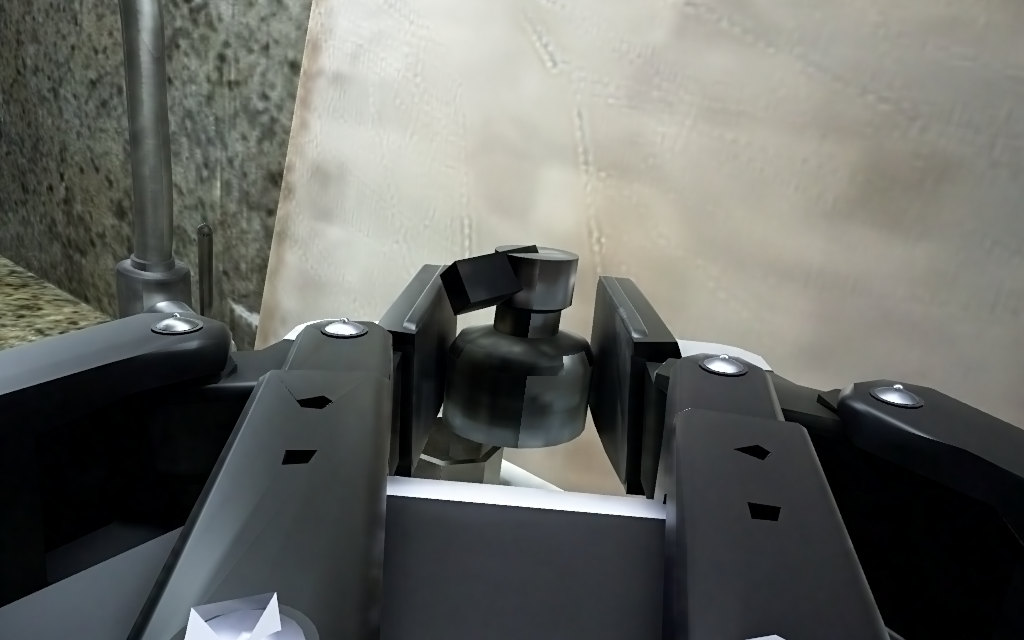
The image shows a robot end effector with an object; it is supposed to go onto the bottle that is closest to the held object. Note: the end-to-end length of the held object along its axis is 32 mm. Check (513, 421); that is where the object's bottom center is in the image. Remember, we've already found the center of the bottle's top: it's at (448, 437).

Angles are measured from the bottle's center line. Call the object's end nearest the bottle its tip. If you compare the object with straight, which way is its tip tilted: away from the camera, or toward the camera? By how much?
Toward the camera, 5 degrees
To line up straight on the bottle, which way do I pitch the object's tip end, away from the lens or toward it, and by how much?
Away from the lens, 5°
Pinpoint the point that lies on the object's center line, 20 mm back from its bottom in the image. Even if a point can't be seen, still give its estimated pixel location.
(528, 311)
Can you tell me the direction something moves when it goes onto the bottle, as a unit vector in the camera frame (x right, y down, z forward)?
[-0.13, 0.94, 0.31]
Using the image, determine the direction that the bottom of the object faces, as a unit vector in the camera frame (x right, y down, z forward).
[-0.13, 0.96, 0.24]
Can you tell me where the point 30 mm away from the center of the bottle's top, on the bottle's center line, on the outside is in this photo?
(466, 274)
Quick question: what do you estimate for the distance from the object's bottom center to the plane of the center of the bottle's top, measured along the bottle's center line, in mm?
4.5
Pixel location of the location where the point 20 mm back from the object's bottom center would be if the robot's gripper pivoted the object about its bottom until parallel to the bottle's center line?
(529, 314)
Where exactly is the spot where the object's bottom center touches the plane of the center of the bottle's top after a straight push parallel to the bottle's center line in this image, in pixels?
(510, 444)
